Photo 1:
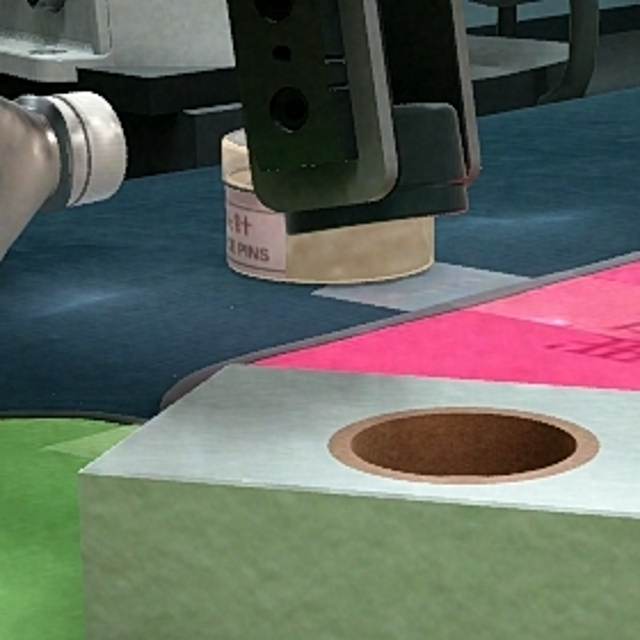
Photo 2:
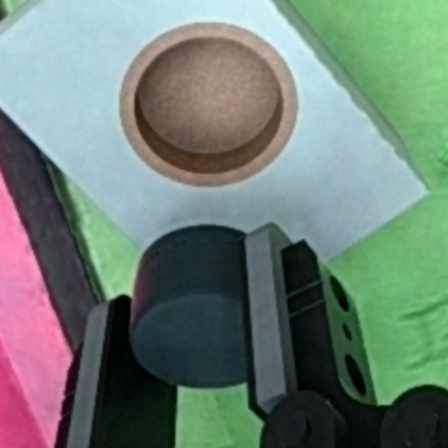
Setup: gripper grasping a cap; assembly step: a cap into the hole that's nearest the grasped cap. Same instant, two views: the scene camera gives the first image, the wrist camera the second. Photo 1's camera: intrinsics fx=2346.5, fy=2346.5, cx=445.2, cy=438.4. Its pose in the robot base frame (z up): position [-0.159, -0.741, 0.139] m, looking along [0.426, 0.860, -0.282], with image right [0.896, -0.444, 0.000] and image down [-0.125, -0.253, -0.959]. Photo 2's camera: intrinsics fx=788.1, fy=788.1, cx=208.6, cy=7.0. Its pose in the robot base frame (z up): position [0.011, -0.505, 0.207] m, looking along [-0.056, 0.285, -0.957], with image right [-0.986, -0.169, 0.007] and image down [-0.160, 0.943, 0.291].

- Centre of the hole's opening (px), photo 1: (463, 443)
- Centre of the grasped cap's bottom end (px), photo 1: (377, 225)
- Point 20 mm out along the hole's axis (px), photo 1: (463, 317)
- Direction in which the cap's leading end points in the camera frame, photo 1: [0.12, 0.99, 0.08]
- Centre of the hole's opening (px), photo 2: (208, 107)
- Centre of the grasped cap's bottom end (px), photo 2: (207, 272)
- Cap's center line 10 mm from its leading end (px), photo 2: (206, 313)
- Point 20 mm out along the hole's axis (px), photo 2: (209, 146)
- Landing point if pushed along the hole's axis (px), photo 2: (206, 196)
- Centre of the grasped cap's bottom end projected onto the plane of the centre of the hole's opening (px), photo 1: (379, 409)

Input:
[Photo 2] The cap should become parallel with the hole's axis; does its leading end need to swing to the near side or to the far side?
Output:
Far side

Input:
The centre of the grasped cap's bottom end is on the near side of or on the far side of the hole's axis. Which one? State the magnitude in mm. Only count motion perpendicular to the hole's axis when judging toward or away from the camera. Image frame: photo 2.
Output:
23.6 mm to the far side

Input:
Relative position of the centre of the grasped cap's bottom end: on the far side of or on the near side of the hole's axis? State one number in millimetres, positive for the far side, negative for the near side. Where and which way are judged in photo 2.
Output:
23.6
